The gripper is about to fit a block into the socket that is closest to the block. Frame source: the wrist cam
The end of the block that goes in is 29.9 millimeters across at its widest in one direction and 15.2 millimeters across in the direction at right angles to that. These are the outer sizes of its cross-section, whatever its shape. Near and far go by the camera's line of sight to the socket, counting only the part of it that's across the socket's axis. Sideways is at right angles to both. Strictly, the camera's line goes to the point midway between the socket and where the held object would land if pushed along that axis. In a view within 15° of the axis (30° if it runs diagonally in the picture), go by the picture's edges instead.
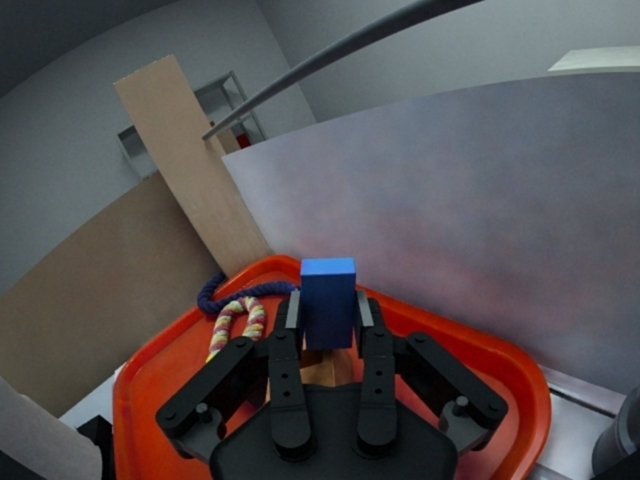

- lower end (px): [329, 341]
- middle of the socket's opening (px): [301, 359]
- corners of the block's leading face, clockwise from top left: [306, 333], [351, 332], [352, 349], [306, 350]
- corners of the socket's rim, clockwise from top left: [282, 356], [322, 343], [322, 362], [280, 374]
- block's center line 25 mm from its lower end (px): [328, 313]
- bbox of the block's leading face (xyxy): [306, 332, 352, 350]
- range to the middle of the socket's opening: 21.6 cm
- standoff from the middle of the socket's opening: 6 mm
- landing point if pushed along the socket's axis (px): [332, 346]
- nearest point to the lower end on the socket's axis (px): [297, 354]

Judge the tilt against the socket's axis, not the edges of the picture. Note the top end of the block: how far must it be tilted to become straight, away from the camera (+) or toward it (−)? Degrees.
12°

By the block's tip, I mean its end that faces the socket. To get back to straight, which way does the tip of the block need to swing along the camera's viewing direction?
Toward the camera

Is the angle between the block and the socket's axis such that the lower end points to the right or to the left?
left

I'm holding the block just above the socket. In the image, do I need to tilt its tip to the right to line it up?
Yes

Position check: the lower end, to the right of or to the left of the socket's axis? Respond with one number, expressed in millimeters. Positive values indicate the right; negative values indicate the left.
22

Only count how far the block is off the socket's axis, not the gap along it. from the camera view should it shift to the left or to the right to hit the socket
to the left

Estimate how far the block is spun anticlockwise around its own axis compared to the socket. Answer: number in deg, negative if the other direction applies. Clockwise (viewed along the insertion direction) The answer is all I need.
-2

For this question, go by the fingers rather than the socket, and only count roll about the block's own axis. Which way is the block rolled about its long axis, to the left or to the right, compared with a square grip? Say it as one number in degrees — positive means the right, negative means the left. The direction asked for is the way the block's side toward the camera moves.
0
